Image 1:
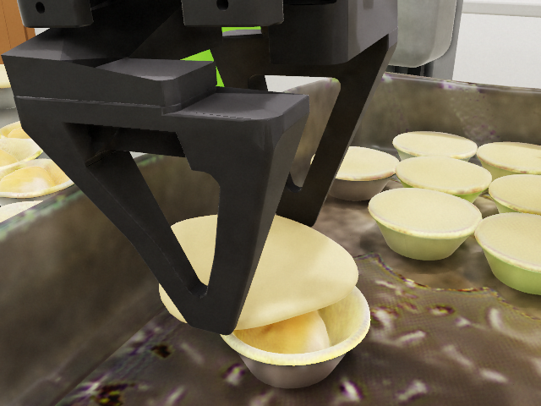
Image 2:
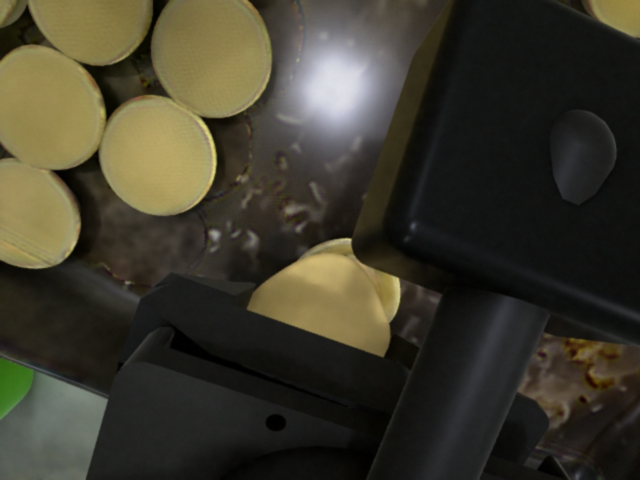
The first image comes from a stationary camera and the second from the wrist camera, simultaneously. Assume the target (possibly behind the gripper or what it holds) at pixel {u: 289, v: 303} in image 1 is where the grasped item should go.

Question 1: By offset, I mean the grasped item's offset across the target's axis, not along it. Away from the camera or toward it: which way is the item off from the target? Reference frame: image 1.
away
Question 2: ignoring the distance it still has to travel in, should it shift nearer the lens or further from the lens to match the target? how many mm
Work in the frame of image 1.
nearer the lens, 11.3 mm
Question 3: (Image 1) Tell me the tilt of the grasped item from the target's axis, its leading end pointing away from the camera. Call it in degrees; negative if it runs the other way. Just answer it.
0
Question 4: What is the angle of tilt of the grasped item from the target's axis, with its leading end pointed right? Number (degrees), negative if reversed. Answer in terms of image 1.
+3
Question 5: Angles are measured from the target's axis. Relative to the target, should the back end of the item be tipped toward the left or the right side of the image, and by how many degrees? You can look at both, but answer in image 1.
Toward the right side, 3 degrees
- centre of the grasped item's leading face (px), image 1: (257, 273)
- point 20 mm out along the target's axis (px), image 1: (290, 251)
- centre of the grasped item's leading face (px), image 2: (320, 322)
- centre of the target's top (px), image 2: (343, 295)
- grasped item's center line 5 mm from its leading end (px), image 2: (319, 327)
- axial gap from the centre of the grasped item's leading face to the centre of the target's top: 4.7 mm
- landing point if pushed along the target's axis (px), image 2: (320, 317)
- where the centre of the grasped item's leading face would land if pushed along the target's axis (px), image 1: (257, 284)
